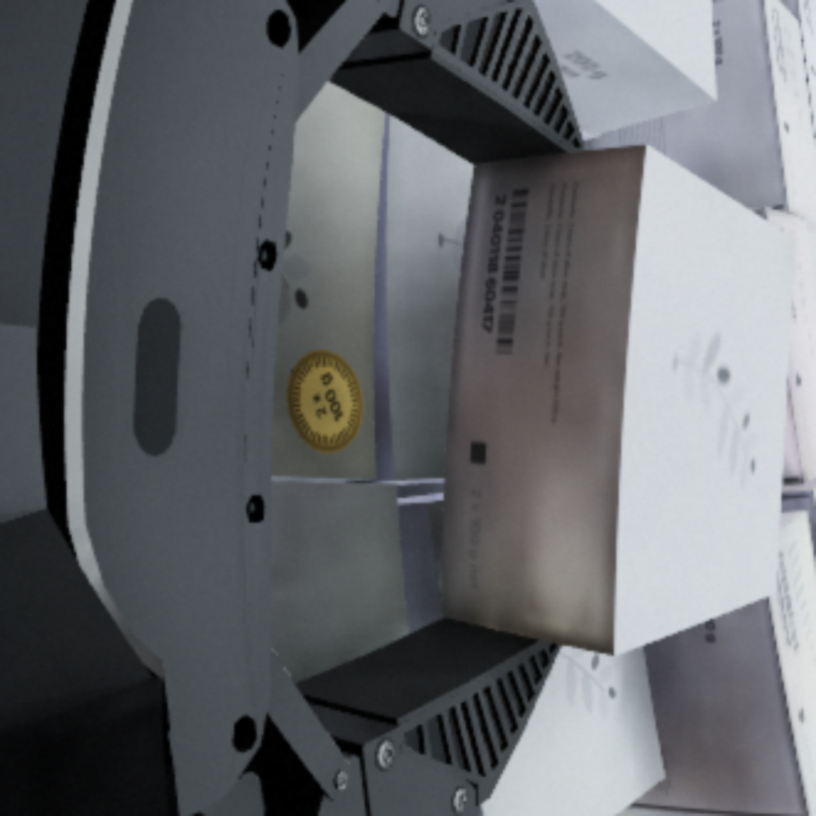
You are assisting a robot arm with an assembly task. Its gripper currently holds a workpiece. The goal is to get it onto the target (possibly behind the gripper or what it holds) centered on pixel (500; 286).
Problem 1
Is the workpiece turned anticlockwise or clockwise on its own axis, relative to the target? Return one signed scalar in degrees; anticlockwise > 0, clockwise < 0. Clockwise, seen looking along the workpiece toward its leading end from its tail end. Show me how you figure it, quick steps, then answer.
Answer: Across its leading end, its midline runs from (553, 592) to (578, 209)
Matched to the target, that would run from (556, 592) to (575, 208)
So it's rolled about 1° clockwise
So: -1

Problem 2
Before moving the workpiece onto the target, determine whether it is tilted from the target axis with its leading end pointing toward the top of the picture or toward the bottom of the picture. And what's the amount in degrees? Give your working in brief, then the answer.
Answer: Leading end at (561, 400)
30 mm back along its center line: (660, 405)
If it were straight, that would be at (659, 385)
The difference has a component of 19.1 px toward the bottom of the picture
At about 4.06 px/mm, that's 19.1 / 4.06 = 4.7 mm
Its tail end leans asin(4.7 / 30) = 9° that way, so its leading end points toward the top of the picture
So: Up, 9 deg
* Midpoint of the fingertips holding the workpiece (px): (553, 394)
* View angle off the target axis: 52 deg
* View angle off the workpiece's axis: 54 deg
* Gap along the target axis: 15.7 mm
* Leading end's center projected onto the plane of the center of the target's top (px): (515, 406)
